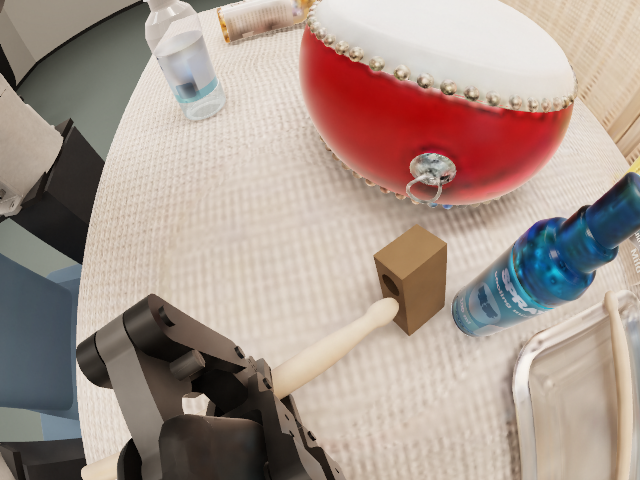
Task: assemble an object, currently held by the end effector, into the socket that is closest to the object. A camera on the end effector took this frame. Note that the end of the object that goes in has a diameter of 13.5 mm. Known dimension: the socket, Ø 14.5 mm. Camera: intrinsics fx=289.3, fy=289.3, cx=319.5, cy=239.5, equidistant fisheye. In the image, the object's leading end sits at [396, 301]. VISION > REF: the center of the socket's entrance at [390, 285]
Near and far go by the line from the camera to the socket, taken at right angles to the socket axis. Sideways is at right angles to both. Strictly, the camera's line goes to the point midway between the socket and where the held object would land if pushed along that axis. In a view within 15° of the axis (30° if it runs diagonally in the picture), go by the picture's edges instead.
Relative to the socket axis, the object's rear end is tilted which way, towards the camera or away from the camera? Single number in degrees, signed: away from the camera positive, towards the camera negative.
-1
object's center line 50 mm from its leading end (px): [320, 356]
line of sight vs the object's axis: 72°
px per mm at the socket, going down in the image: 1.8
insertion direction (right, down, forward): [0.82, -0.53, 0.21]
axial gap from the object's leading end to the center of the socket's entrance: 2.5 mm
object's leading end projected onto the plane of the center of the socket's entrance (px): [399, 299]
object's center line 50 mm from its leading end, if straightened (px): [320, 356]
